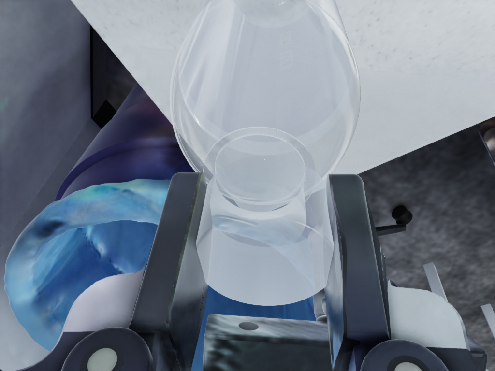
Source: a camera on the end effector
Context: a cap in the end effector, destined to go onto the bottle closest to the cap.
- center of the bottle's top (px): (259, 179)
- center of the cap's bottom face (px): (267, 205)
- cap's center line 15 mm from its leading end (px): (265, 255)
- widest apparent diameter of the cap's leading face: 127 px
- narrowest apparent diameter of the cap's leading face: 91 px
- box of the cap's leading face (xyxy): [204, 155, 330, 247]
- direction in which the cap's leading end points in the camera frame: [0.06, -0.66, 0.75]
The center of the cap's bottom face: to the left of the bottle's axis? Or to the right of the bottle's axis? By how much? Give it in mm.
right, 2.5 mm
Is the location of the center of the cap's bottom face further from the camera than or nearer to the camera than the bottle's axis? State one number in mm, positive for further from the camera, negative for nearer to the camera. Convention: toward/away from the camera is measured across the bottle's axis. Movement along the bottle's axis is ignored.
-10.4
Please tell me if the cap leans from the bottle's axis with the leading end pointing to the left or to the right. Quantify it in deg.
0°
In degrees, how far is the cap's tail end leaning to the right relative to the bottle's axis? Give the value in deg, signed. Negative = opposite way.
0
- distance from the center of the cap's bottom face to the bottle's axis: 10.7 mm
